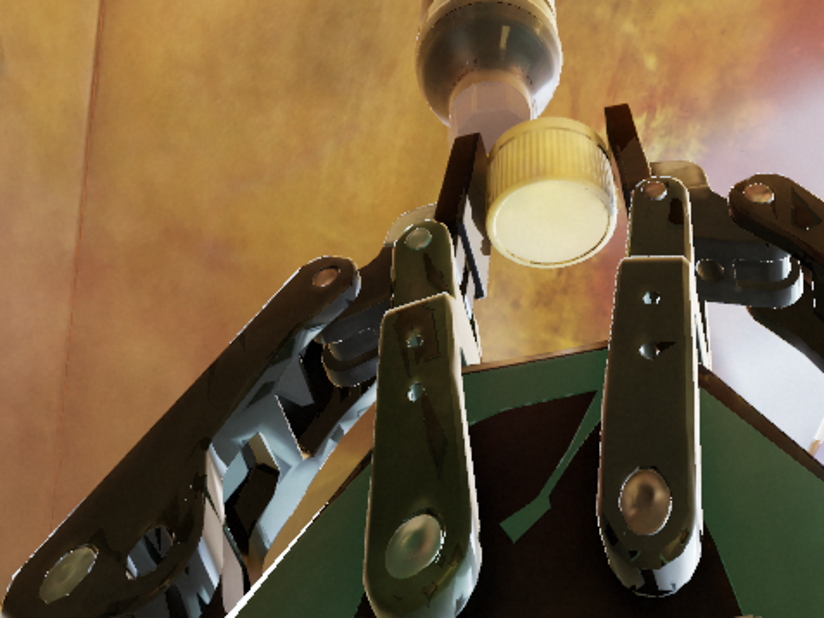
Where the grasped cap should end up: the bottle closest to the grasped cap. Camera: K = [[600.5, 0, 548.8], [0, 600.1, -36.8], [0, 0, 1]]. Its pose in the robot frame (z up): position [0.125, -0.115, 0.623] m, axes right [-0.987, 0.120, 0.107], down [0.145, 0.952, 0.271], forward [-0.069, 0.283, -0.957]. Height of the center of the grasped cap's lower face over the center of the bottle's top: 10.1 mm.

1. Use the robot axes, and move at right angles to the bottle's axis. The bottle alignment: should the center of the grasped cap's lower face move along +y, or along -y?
-y
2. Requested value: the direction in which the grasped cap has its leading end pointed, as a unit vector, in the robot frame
[-0.07, -0.17, -0.98]
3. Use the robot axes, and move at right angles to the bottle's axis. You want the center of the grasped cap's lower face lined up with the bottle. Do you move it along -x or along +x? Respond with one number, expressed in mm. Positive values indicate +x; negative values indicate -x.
13.9
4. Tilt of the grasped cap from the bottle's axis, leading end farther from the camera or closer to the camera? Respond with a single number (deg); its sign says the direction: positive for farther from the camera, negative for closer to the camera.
-10
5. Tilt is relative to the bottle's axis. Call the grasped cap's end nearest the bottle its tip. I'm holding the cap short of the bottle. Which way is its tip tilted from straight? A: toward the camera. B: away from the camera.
A
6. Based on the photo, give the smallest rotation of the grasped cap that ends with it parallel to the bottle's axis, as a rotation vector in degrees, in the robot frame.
[10, -4, 0]
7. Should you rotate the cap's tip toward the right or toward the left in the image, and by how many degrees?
Toward the left, 4°
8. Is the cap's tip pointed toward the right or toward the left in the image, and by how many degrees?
Toward the right, 4°
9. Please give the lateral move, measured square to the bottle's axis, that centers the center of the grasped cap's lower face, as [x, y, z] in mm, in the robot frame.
[13.9, -1.5, 0.0]
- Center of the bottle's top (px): (495, 147)
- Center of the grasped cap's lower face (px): (548, 165)
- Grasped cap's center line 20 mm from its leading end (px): (553, 226)
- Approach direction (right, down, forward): [-0.11, -0.27, 0.96]
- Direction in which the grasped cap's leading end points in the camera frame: [-0.06, -0.44, 0.90]
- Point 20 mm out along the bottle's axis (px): (497, 192)
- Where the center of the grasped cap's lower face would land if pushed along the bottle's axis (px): (544, 144)
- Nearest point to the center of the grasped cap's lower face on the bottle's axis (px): (496, 169)
